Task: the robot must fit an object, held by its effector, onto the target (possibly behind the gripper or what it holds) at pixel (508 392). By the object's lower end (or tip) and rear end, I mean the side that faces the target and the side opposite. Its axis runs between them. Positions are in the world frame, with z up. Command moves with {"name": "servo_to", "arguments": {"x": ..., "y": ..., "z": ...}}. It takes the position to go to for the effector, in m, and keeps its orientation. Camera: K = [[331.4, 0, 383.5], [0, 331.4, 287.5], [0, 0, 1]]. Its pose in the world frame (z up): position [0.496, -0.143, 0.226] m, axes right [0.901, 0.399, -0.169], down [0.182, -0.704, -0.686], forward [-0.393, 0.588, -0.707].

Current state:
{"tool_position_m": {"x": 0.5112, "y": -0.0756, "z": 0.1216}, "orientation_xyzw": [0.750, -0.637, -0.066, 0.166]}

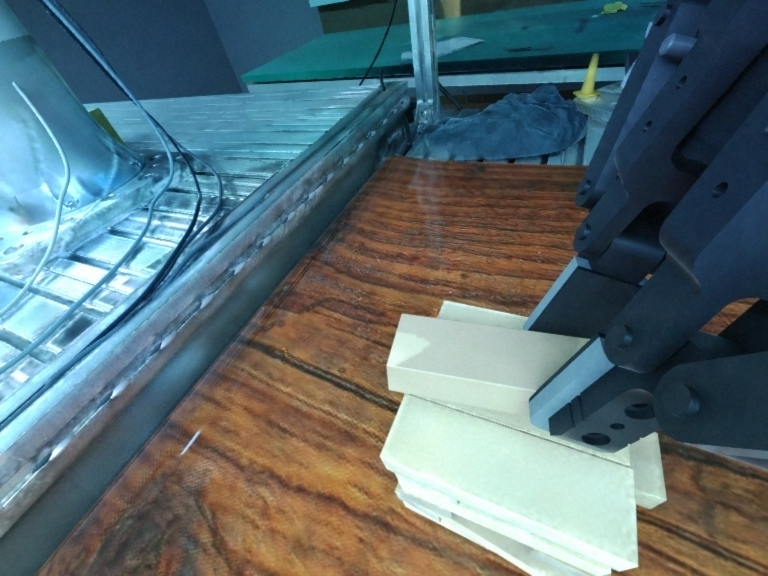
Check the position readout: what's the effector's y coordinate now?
-0.0756 m
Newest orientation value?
[0.750, -0.637, -0.066, 0.166]
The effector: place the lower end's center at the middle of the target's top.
{"name": "servo_to", "arguments": {"x": 0.5159, "y": -0.0757, "z": 0.1152}}
